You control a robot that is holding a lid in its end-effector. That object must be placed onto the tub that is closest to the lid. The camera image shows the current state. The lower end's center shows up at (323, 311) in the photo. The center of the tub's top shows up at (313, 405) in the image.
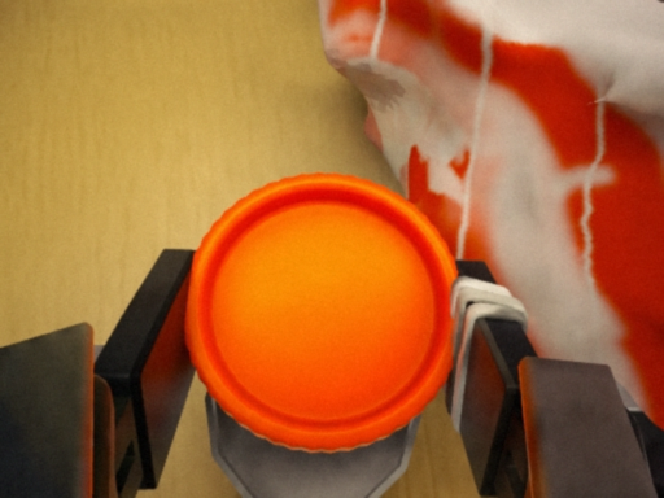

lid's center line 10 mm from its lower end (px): (324, 298)
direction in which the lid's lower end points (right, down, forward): [-0.04, 0.33, 0.94]
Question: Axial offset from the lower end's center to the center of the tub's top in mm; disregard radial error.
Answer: Unclear from nearly end-on: roughly 8 to 21 mm. A look from the side would help.
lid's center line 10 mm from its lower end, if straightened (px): (323, 300)
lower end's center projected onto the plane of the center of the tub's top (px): (323, 324)
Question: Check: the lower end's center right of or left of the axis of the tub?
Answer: right
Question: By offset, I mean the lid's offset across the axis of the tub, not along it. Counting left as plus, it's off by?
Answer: -1.9 mm
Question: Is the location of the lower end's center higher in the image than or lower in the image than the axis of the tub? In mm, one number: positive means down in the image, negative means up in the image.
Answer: -17.1
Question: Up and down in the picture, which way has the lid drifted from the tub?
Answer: Up
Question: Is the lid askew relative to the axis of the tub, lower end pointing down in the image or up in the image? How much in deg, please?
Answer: 1.2 deg down
